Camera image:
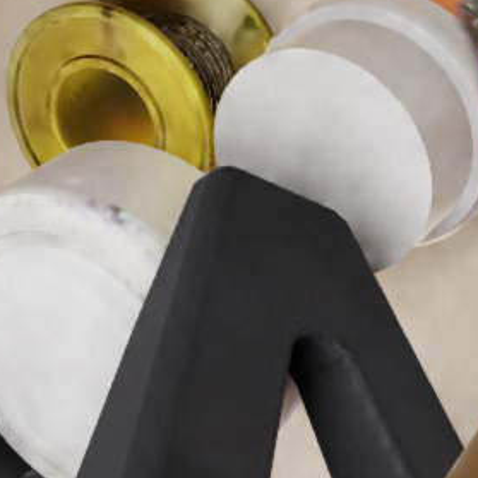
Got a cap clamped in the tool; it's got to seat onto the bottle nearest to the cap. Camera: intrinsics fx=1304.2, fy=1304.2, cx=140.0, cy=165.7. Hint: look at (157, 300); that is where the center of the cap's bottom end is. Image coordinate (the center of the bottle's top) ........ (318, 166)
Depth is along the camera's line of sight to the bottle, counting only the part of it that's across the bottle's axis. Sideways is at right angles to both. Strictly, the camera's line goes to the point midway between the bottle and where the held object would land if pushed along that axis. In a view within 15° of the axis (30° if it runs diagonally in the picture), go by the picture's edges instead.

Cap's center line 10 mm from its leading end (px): (94, 354)
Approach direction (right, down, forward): [0.55, -0.39, 0.74]
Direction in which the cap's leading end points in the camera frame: [0.55, -0.39, 0.73]
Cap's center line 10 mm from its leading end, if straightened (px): (94, 353)
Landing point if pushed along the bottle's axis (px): (265, 207)
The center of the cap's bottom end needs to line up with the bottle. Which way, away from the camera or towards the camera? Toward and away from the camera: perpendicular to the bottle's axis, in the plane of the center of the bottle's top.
Towards
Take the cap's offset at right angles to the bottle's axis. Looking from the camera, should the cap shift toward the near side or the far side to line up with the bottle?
Near side
